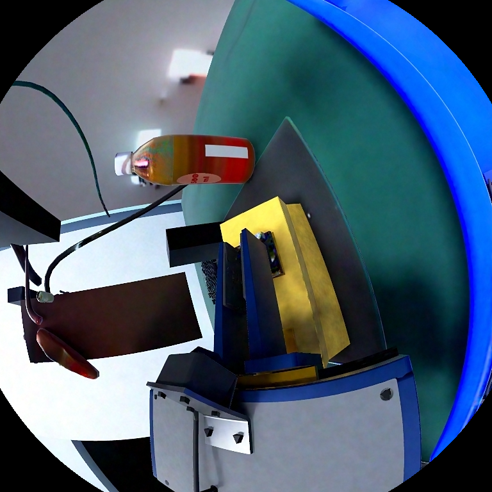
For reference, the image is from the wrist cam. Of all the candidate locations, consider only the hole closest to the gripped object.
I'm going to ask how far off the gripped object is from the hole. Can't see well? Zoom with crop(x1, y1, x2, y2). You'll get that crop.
crop(210, 210, 310, 310)
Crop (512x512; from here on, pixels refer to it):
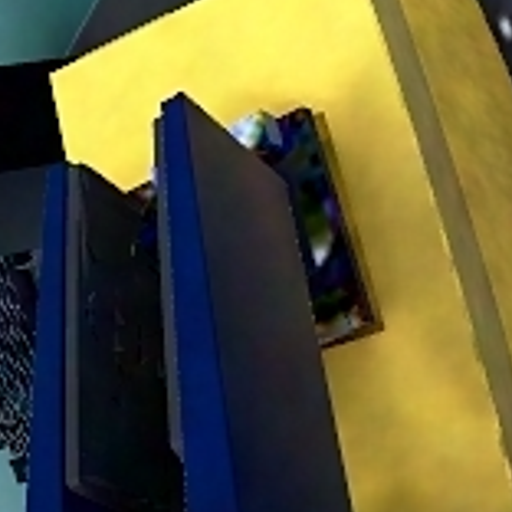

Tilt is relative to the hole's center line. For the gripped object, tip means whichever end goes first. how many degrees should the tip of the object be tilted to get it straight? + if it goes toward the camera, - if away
-3°

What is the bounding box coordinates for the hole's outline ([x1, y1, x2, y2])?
[138, 108, 385, 391]

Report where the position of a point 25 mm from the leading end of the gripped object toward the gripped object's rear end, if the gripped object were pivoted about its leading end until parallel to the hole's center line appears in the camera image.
(169, 240)

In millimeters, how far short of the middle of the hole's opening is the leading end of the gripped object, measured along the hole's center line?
1.7 mm

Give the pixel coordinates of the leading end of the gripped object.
(246, 254)

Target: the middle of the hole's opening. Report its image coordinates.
(253, 253)

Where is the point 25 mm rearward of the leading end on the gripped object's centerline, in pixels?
(162, 235)

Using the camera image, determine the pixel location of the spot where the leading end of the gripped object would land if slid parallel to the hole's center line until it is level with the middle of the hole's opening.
(251, 255)
